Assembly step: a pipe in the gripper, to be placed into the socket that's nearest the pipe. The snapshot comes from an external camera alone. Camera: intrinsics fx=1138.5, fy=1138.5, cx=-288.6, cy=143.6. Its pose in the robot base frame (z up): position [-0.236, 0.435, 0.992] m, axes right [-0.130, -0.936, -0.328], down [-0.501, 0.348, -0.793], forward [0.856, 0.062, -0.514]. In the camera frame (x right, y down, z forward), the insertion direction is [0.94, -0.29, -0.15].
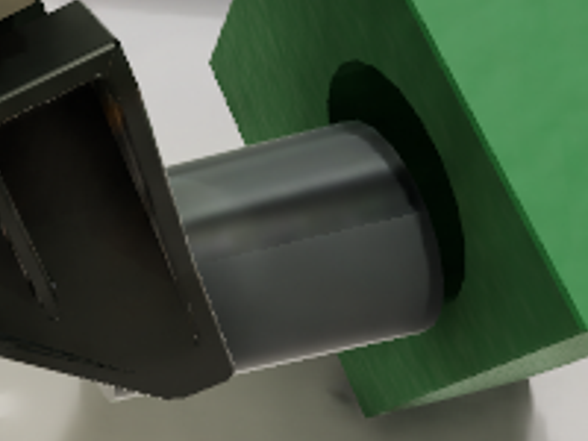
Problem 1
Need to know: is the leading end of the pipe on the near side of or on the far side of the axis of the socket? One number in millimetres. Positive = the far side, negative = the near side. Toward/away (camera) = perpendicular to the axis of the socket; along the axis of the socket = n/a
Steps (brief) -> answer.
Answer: Leading end at [381, 224], socket at [390, 182]
Gap along the axis ≈ 1.6 mm
Pushed straight in, it lands at [390, 222]
Its miss has a component of 14.7 px to the far side
Scale that way ≈ 2.1 px/mm
Offset = 14.7 / 2.1 = 7.0 mm
So: 7.0
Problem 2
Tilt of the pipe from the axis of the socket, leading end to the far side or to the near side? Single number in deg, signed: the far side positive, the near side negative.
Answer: 2
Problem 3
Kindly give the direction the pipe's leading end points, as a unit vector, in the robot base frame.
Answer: [-0.11, -0.99, -0.05]
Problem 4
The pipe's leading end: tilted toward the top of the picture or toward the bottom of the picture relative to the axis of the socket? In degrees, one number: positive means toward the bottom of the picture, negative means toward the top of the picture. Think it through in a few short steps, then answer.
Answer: Leading end at [381, 224]
30 mm back along its center line: [218, 263]
If it were straight, that would be at [219, 269]
The difference has a component of 5.8 px toward the top of the picture
At about 5.37 px/mm, that's 5.8 / 5.37 = 1.1 mm
Its back end leans asin(1.1 / 30) = 2° that way, so its leading end points toward the bottom of the picture
So: 2
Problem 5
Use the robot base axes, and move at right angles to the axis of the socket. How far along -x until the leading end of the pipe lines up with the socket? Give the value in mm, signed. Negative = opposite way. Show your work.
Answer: Move toward the bottom of the picture ≈ -7.0 mm, along [-0.68, 0.07, -0.73]
Move to the far side ≈ -7.0 mm, along [0.72, -0.08, -0.68]
x: -7.0 × -0.68 + -7.0 × 0.72 = -0.3 mm
So: 0.3
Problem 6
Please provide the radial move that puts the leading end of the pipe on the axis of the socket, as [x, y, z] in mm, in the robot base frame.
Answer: [-0.3, 0.0, 9.9]
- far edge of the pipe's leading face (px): [342, 234]
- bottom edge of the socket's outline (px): [440, 307]
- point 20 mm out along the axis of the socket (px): [278, 213]
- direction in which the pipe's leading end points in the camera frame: [0.96, -0.25, -0.13]
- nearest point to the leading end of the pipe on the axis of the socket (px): [381, 184]
